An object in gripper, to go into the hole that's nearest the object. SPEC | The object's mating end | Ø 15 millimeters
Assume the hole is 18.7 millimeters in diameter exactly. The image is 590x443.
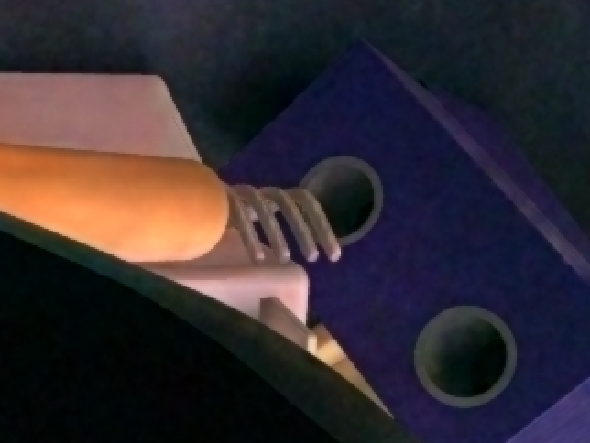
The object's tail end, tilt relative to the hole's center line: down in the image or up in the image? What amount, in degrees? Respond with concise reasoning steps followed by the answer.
Leading end at (187, 209)
30 mm back along its center line: (65, 208)
If it were straight, that would be at (73, 157)
The difference has a component of 49.1 px down in the image
At about 7.81 px/mm, that's 49.1 / 7.81 = 6.3 mm
Its tail end leans asin(6.3 / 30) = 12° that way, so its leading end points up in the image
Answer: Down, 12°

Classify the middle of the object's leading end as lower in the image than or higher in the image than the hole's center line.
Higher

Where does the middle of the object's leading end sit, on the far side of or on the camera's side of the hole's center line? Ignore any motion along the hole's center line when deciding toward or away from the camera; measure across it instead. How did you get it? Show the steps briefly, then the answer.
Leading end at (187, 209), hole at (464, 356)
Gap along the axis ≈ 138.0 mm
Pushed straight in, it lands at (492, 345)
Its miss has a component of 21.0 px towards the camera
Scale that way ≈ 4.48 px/mm
Offset = 21.0 / 4.48 = 4.7 mm
Answer: Camera's side
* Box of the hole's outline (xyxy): [423, 315, 506, 397]
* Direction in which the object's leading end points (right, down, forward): [0.63, 0.01, 0.78]
